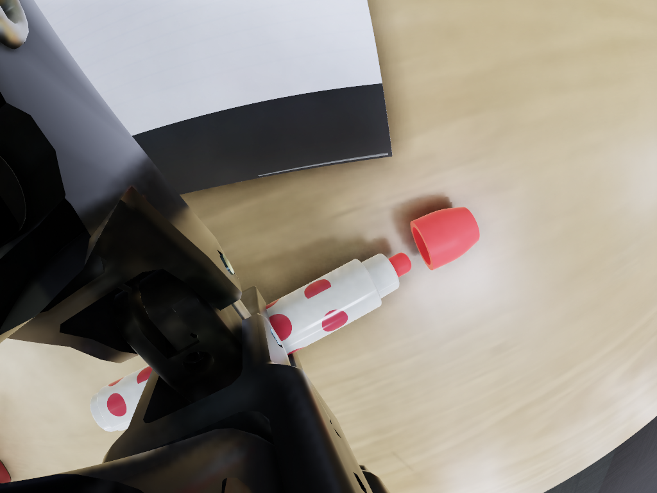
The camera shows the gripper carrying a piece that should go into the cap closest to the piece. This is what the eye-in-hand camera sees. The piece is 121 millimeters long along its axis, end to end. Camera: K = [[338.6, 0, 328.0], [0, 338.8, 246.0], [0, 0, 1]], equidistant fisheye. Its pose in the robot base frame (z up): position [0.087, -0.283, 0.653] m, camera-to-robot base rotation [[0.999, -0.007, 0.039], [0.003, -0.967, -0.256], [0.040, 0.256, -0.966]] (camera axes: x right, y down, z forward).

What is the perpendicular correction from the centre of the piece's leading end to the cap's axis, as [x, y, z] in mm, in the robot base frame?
[-0.9, 2.1, -0.4]
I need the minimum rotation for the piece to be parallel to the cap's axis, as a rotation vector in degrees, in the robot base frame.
[5, -11, -1]
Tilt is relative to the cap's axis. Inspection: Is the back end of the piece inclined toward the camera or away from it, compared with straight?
The back end is inclined 11° toward the camera.
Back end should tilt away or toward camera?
away
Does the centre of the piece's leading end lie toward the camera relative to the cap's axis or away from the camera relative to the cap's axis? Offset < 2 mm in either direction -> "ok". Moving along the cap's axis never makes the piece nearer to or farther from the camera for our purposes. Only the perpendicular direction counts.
ok
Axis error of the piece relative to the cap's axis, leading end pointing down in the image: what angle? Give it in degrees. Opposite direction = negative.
-5
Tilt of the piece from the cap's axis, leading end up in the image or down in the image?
Up
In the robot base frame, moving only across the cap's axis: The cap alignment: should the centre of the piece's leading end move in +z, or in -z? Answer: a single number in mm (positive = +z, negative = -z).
0
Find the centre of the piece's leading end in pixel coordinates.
(407, 259)
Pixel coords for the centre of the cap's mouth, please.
(421, 246)
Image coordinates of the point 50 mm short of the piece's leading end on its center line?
(269, 334)
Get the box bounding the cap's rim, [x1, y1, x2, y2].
[412, 226, 430, 264]
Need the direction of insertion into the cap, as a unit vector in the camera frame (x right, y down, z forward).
[0.92, -0.39, -0.07]
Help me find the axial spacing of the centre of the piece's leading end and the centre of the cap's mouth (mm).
6 mm
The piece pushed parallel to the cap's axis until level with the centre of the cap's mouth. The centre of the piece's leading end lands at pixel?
(424, 252)
